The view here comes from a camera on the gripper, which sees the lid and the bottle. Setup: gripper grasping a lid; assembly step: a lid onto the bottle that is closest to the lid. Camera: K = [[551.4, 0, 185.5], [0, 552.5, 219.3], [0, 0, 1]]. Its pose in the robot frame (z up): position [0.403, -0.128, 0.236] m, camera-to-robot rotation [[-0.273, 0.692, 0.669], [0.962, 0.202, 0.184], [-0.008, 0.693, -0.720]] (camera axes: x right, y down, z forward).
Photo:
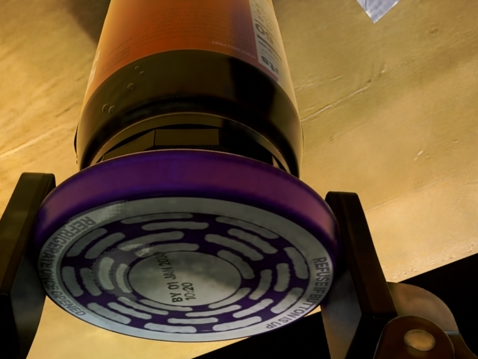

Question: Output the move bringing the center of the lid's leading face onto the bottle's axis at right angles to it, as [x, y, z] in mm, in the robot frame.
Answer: [15.0, 5.0, 0.0]
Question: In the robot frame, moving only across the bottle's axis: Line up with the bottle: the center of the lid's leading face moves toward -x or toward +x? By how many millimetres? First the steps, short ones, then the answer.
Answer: Move to the right ≈ 0.8 mm, along [-0.27, 0.96, 0.00]
Move away from the viewer ≈ 15.8 mm, along [0.96, 0.27, 0.00]
x: 0.8 × -0.27 + 15.8 × 0.96 = 15.0 mm
Answer: +x, 15.0 mm
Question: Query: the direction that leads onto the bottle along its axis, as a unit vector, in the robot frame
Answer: [0.00, 0.00, -1.00]
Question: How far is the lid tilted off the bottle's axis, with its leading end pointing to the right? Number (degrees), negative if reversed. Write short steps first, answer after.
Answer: Leading end at x=185, y=248
10 mm back along its center line: x=184, y=287
If it were straight, that would be at x=185, y=282
The difference has a component of 0.7 px to the left
At about 4.69 px/mm, that's 0.7 / 4.69 = 0.1 mm
Its tail end leans asin(0.1 / 10) = 1° that way, so its leading end points to the right
Answer: 1
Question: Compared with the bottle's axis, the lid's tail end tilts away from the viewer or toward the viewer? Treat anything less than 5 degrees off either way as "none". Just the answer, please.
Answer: Away
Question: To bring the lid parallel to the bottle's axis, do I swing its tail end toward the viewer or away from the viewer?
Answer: Toward
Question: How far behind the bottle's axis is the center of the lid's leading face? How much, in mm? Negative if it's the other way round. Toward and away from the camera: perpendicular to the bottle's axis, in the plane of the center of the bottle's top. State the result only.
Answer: -15.8
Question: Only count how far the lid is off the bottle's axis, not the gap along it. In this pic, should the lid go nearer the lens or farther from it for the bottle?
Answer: Farther
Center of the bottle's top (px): x=188, y=232
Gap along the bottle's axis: 20.7 mm
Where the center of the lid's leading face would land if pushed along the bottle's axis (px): x=186, y=188
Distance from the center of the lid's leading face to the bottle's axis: 15.8 mm
